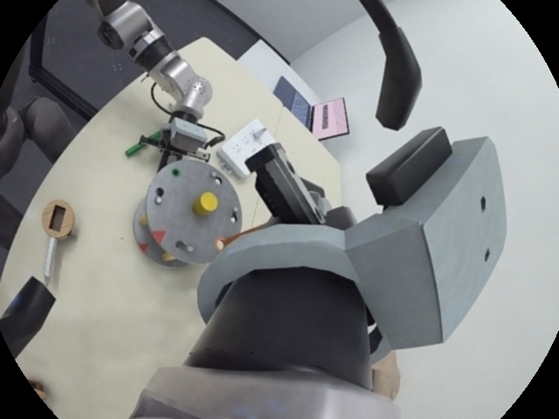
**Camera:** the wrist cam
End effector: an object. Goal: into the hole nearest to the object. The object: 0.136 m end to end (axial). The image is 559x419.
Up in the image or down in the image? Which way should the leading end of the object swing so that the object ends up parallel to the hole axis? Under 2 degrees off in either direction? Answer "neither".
neither
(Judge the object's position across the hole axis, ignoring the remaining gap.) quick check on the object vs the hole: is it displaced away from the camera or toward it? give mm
toward the camera, 4.4 mm
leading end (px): [226, 243]
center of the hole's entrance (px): [221, 244]
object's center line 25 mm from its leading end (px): [239, 239]
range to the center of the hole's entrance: 26.7 cm
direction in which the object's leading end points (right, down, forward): [-0.71, 0.30, 0.64]
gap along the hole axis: 19.6 mm
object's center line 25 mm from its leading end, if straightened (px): [239, 239]
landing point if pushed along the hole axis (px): [218, 245]
